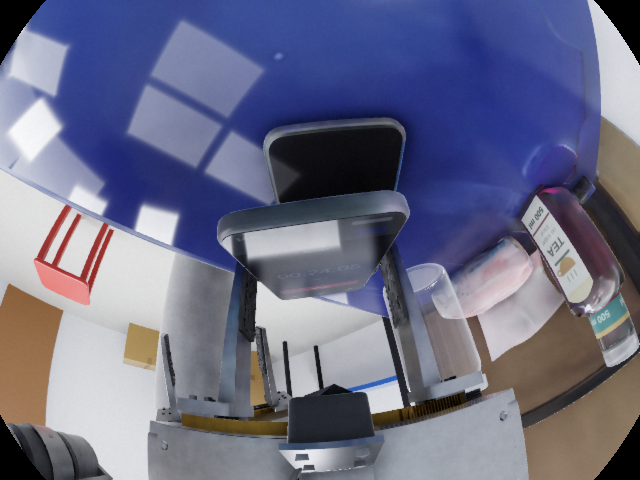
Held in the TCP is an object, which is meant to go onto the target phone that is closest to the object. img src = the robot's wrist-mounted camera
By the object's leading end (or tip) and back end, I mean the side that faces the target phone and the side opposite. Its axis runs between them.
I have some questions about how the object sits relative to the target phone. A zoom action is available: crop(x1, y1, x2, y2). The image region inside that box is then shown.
crop(110, 80, 500, 470)
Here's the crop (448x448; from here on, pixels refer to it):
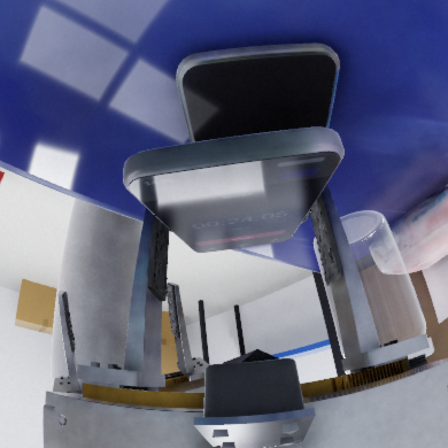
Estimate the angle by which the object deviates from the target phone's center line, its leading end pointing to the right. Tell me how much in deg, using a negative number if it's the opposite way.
+2
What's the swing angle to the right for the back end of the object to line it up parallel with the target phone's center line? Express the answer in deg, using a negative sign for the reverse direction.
+2
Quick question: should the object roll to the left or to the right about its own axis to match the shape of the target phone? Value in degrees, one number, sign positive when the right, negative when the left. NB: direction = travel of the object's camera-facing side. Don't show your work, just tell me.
+1
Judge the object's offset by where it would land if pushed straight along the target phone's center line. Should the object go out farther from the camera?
Yes
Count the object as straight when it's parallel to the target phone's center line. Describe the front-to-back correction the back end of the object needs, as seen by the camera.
Leaning toward the camera
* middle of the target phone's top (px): (262, 170)
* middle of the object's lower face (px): (238, 207)
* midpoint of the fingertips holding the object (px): (237, 198)
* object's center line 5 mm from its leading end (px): (239, 216)
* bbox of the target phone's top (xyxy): [173, 50, 343, 238]
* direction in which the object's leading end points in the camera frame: [-0.14, -0.91, 0.38]
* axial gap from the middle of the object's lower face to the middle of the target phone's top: 29 mm
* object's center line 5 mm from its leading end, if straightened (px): (239, 215)
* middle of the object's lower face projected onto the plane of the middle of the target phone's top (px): (232, 169)
